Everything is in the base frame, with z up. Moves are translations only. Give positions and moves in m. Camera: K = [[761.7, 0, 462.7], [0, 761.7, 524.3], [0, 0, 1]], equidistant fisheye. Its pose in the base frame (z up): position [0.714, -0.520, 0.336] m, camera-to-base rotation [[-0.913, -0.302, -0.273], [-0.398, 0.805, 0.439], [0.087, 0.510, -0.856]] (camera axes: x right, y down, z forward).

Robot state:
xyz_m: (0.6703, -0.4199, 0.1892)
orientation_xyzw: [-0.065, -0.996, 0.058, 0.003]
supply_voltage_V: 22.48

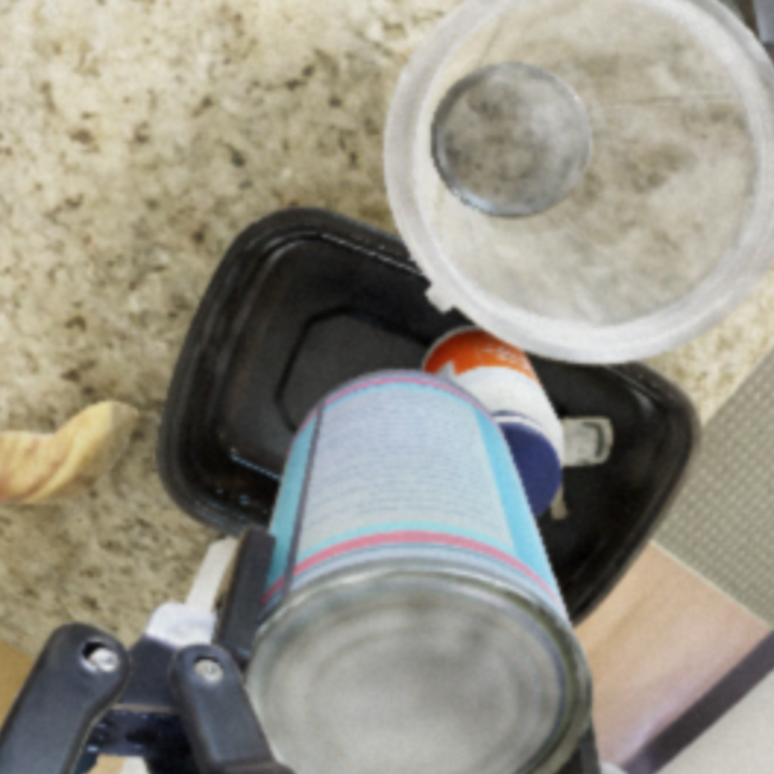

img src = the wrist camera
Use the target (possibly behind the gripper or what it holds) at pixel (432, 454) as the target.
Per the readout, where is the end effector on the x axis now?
0.6703 m

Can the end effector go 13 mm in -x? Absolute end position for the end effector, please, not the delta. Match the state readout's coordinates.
(0.6573, -0.4199, 0.1892)
